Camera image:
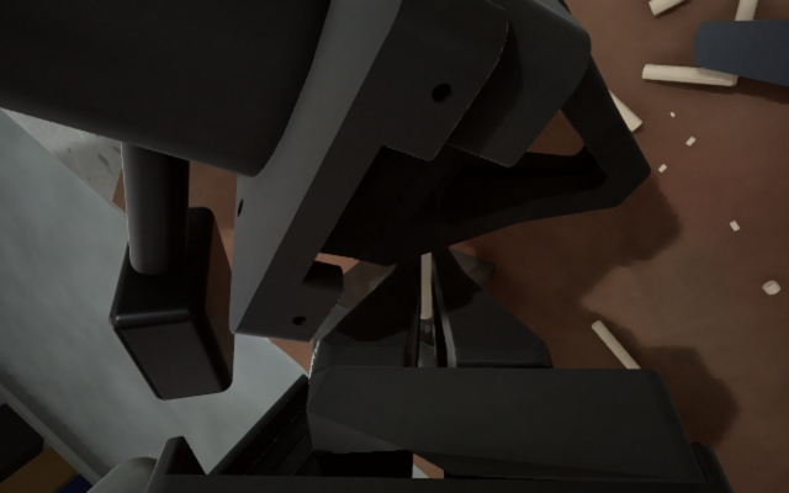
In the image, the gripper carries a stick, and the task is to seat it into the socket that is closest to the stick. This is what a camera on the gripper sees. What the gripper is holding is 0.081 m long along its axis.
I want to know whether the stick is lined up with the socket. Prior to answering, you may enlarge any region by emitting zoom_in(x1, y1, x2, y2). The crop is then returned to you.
zoom_in(370, 240, 500, 370)
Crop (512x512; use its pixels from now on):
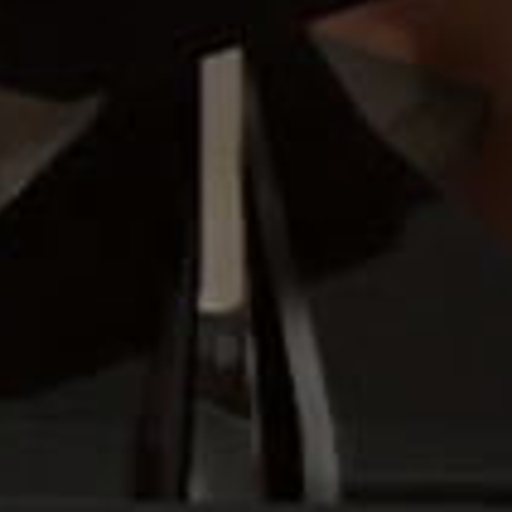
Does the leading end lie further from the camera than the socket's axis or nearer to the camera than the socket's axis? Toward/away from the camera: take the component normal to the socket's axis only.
Further
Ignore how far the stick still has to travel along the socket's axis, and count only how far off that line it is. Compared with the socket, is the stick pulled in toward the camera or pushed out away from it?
Pushed out
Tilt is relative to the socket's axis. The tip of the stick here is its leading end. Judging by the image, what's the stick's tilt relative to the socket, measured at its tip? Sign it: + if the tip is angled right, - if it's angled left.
8°
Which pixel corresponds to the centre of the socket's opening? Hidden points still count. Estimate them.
(205, 348)
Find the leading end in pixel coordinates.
(214, 300)
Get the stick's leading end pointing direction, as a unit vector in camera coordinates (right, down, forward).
[0.02, 0.85, 0.53]
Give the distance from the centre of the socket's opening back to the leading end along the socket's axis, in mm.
3
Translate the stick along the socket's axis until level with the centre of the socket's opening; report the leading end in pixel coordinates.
(210, 321)
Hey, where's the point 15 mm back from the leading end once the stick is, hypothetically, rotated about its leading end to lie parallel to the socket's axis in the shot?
(239, 168)
